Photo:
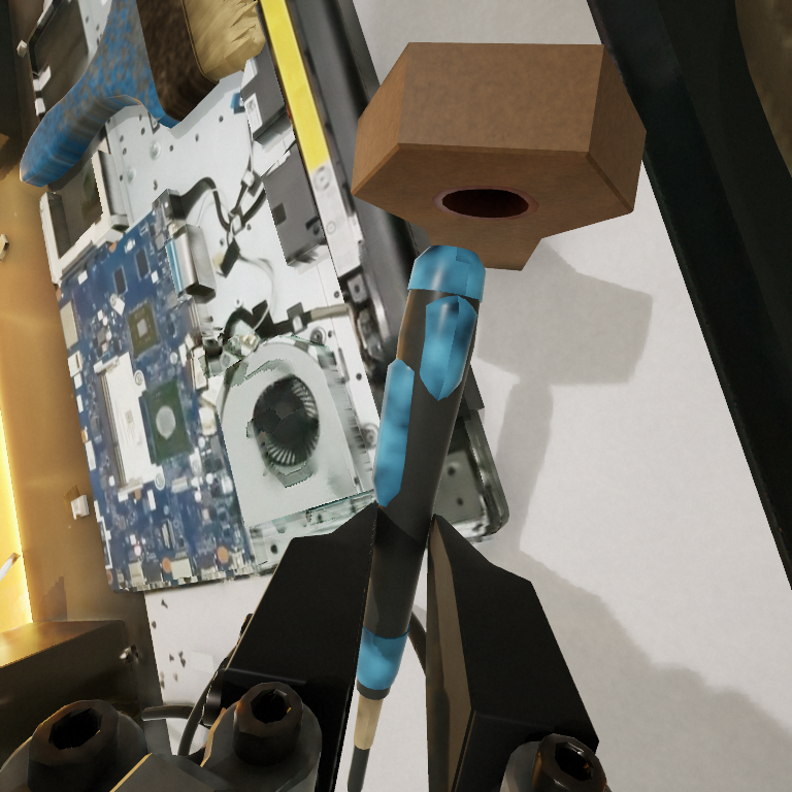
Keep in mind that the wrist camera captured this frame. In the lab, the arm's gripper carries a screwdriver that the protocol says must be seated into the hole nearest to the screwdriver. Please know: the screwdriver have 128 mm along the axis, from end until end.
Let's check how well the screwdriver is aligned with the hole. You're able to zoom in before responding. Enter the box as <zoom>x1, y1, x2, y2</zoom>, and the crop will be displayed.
<zoom>290, 130, 670, 510</zoom>
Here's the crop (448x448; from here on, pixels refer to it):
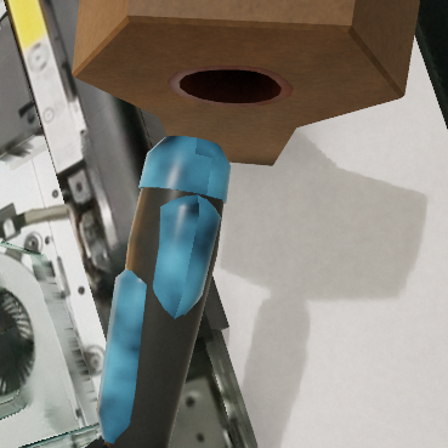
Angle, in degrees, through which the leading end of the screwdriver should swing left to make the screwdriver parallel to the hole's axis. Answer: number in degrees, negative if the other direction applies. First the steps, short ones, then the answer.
Leading end at (192, 143)
50 mm back along its center line: (141, 419)
If it were straight, that would be at (157, 424)
The difference has a component of 16.9 px left
At about 5.48 px/mm, that's 16.9 / 5.48 = 3.1 mm
Its back end leans asin(3.1 / 50) = 4° that way, so its leading end points right
=> 4
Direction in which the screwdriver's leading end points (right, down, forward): [0.17, -0.98, -0.12]
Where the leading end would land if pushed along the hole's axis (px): (199, 84)
